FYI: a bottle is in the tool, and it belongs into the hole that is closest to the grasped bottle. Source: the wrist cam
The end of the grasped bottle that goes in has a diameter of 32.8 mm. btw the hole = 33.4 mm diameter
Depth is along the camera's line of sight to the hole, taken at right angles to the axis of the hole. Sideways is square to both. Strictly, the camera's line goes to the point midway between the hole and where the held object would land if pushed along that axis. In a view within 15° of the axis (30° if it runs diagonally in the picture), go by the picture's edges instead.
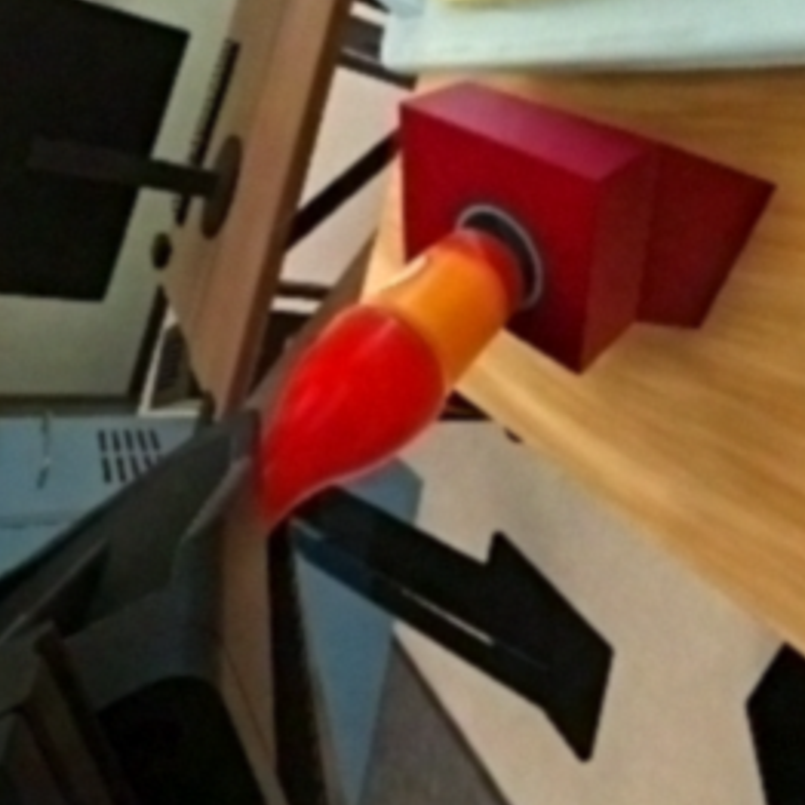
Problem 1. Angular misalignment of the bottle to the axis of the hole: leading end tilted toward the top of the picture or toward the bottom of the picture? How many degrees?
Up, 8 degrees
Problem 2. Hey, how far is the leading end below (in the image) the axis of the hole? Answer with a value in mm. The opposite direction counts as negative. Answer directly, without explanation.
0.7
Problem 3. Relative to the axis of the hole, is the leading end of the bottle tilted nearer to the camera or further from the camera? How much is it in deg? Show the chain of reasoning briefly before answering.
If it were straight, the bottle would be seen about 53° from end-on
It's seen about 40° from end-on
Its tail end leans 53 - 40 = 13° nearer to the camera, so its leading end points further from the camera
Final answer: Further, 13 degrees
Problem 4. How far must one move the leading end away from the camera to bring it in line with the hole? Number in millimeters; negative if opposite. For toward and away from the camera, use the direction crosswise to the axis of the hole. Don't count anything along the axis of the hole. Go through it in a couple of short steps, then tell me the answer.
Leading end at (482, 270), hole at (495, 258)
Gap along the axis ≈ 5.3 mm
Pushed straight in, it lands at (492, 263)
Its miss has a component of 5.0 px further from the camera
Scale that way ≈ 1.92 px/mm
Offset = 5.0 / 1.92 = 2.6 mm
Final answer: -2.6
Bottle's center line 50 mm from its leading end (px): (391, 361)
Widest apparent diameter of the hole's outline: 104 px
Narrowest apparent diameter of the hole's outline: 64 px
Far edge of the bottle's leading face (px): (453, 290)
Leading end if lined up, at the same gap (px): (484, 265)
